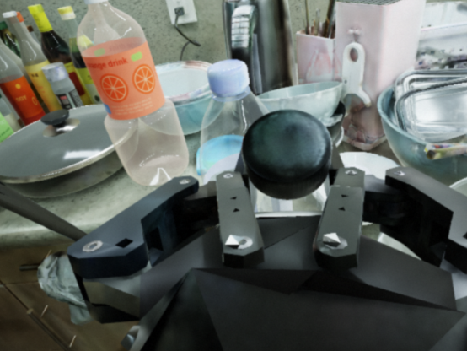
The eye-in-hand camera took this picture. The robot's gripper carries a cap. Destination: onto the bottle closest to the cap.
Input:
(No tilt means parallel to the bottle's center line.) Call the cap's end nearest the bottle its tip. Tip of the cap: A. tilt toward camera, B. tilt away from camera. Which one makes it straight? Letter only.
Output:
A
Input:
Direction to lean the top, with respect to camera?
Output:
Away from the camera.
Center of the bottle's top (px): (292, 204)
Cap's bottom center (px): (287, 161)
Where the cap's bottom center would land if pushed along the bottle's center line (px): (290, 204)
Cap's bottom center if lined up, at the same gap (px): (288, 161)
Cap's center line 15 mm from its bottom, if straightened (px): (285, 134)
